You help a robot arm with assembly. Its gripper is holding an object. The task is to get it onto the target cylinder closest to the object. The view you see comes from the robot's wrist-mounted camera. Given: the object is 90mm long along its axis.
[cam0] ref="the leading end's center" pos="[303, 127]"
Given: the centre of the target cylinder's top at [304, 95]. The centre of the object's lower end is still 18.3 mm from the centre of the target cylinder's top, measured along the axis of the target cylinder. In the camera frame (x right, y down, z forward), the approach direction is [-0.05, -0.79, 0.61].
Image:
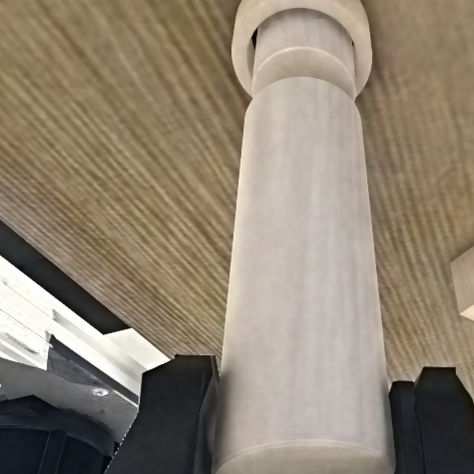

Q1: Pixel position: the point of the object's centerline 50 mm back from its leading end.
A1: [303, 281]

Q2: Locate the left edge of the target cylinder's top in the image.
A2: [251, 93]

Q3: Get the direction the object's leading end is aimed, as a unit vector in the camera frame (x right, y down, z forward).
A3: [-0.06, -0.78, 0.62]

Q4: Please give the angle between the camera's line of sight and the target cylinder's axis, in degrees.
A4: 35°

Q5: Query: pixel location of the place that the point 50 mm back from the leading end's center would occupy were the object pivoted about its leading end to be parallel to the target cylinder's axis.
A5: [301, 283]

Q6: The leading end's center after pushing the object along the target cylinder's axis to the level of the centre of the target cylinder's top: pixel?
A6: [304, 85]

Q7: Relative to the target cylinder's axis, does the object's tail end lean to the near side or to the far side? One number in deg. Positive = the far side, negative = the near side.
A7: -1

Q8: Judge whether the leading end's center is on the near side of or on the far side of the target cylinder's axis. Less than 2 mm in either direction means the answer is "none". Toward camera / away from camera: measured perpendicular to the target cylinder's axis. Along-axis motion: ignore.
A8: Near side

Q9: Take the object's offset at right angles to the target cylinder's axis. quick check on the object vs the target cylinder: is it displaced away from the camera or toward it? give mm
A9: toward the camera, 3.2 mm

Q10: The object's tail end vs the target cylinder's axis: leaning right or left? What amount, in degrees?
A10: 0°

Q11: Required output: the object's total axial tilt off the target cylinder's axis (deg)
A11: 1°
